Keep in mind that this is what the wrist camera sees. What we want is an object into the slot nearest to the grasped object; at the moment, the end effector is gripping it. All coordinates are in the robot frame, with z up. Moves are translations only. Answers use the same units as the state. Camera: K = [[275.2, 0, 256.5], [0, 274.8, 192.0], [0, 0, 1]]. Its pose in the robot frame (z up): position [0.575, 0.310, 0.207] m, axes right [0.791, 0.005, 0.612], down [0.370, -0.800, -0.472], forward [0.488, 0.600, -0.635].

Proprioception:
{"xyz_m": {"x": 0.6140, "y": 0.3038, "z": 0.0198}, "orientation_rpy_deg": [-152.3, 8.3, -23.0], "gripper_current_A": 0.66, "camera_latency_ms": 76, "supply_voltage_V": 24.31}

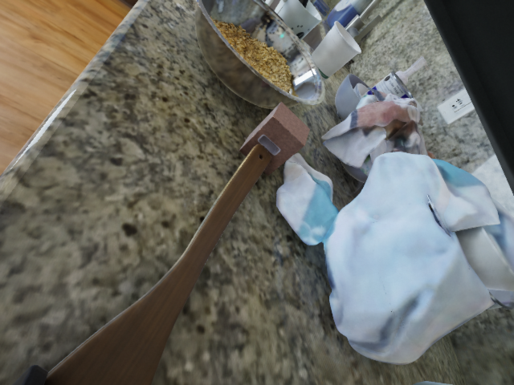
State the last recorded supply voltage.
24.31 V
